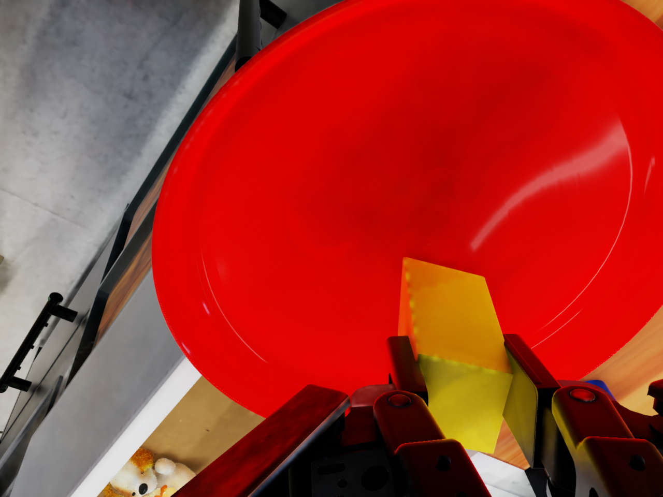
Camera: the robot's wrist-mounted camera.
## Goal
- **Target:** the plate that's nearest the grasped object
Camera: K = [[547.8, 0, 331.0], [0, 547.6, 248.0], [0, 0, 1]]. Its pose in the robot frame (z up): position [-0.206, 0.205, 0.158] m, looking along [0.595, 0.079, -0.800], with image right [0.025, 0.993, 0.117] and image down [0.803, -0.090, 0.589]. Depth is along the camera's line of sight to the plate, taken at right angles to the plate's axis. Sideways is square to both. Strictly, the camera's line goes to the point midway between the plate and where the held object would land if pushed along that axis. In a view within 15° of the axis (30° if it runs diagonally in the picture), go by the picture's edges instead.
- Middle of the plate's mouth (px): (438, 274)
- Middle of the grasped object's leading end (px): (438, 309)
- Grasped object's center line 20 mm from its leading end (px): (448, 354)
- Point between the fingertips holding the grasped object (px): (451, 362)
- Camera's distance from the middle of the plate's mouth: 18.5 cm
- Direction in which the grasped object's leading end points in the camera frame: [0.01, -0.62, 0.78]
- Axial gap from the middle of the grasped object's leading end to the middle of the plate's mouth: 2.7 mm
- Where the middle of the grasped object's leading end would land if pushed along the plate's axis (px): (436, 304)
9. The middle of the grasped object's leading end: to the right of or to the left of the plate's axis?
Left
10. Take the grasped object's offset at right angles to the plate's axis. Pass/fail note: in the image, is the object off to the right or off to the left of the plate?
Off to the left
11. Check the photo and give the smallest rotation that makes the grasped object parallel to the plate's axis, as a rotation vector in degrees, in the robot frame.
[-7, -2, 0]
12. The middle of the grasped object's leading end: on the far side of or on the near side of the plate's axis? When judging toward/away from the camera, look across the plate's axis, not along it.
Far side
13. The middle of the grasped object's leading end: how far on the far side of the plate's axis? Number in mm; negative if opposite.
+12.4
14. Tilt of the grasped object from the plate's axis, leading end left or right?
Right
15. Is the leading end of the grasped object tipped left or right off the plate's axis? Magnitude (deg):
7 deg right
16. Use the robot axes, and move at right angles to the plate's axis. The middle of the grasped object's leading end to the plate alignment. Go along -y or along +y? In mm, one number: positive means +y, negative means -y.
-0.6
